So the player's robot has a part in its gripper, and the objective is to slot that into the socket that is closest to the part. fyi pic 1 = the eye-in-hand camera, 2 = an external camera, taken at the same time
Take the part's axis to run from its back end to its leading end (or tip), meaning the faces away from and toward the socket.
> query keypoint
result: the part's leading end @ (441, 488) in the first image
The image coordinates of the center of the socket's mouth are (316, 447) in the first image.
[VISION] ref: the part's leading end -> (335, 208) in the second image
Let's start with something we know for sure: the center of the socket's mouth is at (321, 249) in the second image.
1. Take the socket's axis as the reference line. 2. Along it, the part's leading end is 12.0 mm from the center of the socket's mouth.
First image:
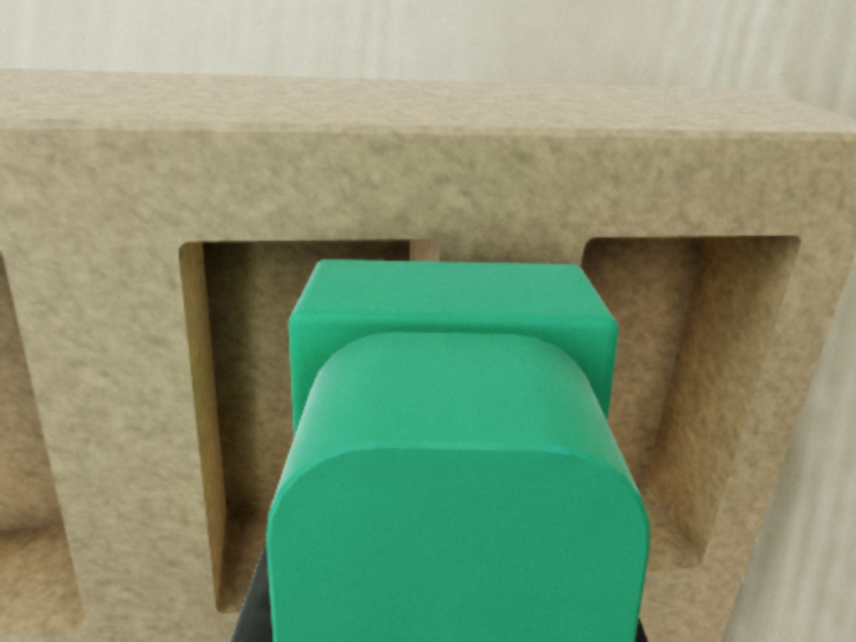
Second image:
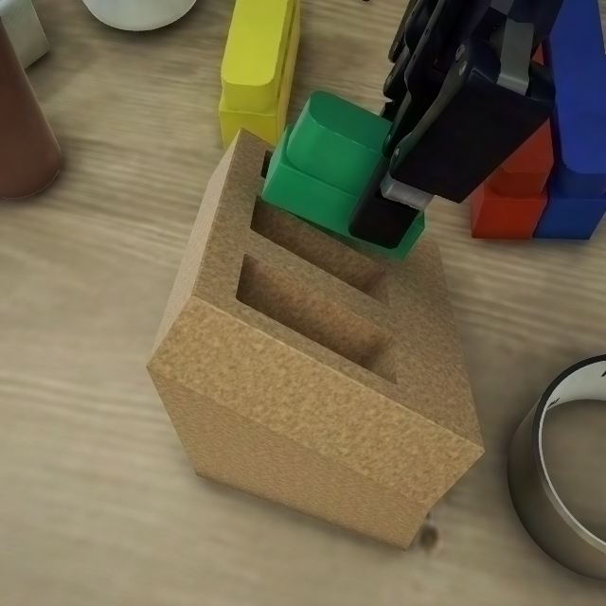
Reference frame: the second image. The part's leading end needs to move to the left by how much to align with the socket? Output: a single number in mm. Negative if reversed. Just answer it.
-5.0
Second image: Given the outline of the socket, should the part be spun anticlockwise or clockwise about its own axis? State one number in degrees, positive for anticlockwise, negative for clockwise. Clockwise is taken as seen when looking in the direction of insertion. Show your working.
Across its leading end, its midline runs from (265, 177) to (403, 238)
Matched to the socket, that would run from (266, 176) to (403, 239)
So it's rolled about 2° anticlockwise
Answer: -2
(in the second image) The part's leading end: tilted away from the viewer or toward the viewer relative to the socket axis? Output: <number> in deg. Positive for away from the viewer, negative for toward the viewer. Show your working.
Leading end at (335, 208)
30 mm back along its center line: (369, 152)
If it were straight, that would be at (376, 149)
The difference has a component of 4.3 px toward the viewer
At about 0.71 px/mm, that's 4.3 / 0.71 = 6.1 mm
Its back end leans asin(6.1 / 30) = 12° that way, so its leading end points away from the viewer
Answer: 12
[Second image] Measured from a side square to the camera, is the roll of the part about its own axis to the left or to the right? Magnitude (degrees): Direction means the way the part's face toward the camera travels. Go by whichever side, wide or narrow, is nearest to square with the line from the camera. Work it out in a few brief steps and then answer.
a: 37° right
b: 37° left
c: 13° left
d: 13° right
Across its leading end, its midline runs from (265, 177) to (403, 238)
Square to the camera, that would run from (270, 169) to (401, 248)
So it's rolled about 13° to the right
Answer: d
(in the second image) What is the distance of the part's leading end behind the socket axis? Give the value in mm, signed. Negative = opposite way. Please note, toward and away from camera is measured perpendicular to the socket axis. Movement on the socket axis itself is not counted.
15.2
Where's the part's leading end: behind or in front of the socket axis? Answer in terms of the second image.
behind
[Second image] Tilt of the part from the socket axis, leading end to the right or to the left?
right
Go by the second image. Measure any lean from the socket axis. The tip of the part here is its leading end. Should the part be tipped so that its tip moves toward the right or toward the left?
Its tip should move toward the left.
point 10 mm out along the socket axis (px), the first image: (319, 494)
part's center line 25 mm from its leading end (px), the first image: (444, 632)
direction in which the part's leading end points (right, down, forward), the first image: [0.01, -0.36, 0.93]
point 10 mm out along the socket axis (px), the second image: (335, 230)
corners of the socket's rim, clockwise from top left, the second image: (256, 194), (385, 268), (389, 307), (249, 229)
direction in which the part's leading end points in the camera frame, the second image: [-0.41, 0.66, 0.63]
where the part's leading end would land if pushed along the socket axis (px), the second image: (320, 230)
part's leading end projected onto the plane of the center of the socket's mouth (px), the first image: (426, 434)
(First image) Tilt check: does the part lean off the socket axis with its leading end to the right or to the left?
right
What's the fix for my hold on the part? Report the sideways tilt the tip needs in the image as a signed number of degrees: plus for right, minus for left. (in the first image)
-9°
